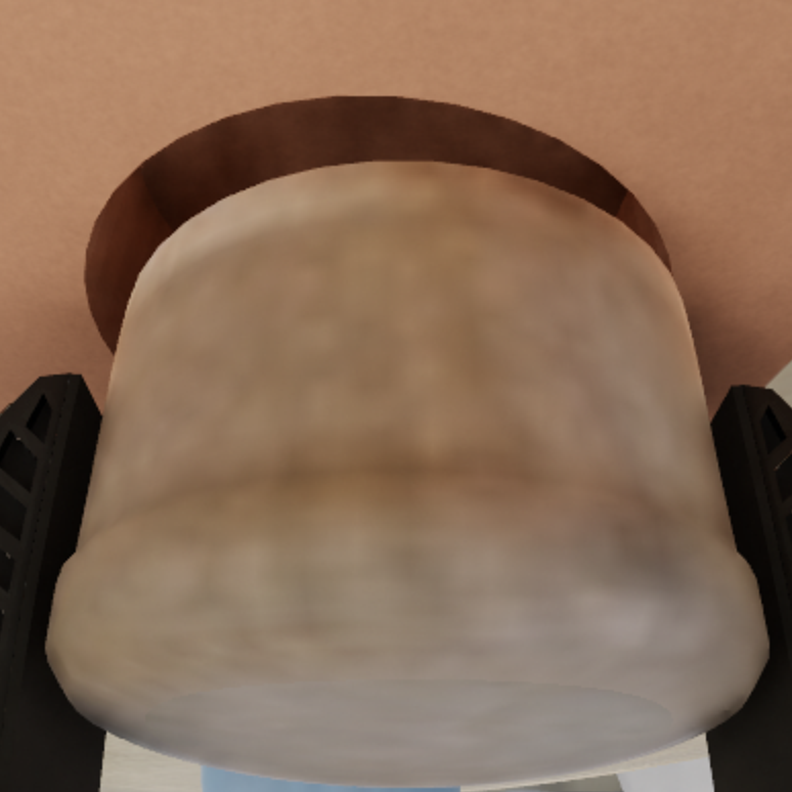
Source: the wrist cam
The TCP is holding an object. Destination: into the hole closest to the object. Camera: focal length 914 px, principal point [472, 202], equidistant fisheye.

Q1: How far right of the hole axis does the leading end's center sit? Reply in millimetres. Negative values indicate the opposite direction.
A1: 3.4

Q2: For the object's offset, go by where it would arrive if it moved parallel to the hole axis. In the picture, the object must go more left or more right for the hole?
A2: More left

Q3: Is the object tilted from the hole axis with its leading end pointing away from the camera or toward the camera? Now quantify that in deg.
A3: 1.0° away

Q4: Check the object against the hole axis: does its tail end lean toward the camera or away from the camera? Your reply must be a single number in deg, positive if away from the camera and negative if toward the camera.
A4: -1.0

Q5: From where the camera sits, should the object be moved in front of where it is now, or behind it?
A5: in front
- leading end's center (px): [406, 364]
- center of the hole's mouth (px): [376, 329]
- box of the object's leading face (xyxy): [130, 155, 683, 492]
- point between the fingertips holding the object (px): [406, 405]
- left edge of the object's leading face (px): [133, 353]
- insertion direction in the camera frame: [-0.04, -0.71, 0.70]
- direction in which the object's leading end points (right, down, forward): [-0.04, -0.70, 0.72]
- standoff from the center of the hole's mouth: 2.1 mm
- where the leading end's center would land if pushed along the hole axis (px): [406, 349]
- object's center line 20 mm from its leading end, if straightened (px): [404, 522]
